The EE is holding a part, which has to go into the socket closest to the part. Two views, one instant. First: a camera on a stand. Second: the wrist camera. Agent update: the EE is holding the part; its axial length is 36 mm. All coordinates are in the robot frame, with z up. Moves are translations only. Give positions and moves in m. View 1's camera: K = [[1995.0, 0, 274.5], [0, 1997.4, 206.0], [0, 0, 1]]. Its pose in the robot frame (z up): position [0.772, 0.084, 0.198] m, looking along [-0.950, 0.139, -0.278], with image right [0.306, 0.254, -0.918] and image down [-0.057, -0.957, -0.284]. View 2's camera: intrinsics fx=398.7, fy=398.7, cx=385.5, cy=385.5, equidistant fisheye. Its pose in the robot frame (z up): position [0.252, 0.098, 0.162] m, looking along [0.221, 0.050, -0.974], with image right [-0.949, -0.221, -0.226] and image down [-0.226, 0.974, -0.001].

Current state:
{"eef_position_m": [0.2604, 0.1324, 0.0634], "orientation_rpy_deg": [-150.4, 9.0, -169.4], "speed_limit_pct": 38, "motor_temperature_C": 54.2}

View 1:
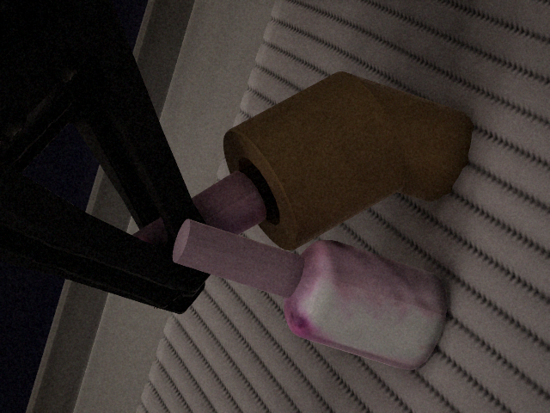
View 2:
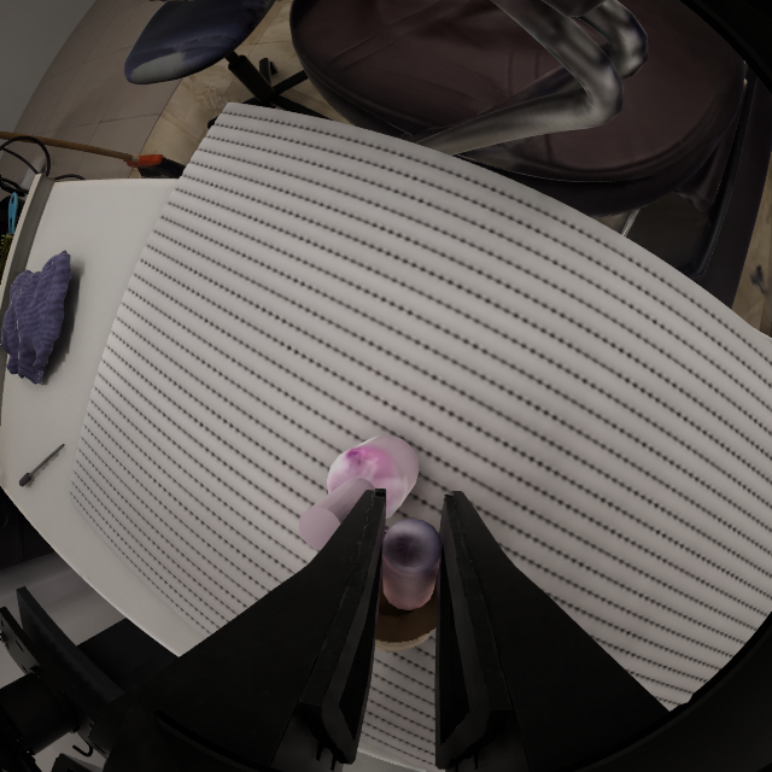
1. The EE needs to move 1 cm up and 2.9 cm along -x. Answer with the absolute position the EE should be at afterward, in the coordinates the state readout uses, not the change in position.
[0.2314, 0.1324, 0.0734]
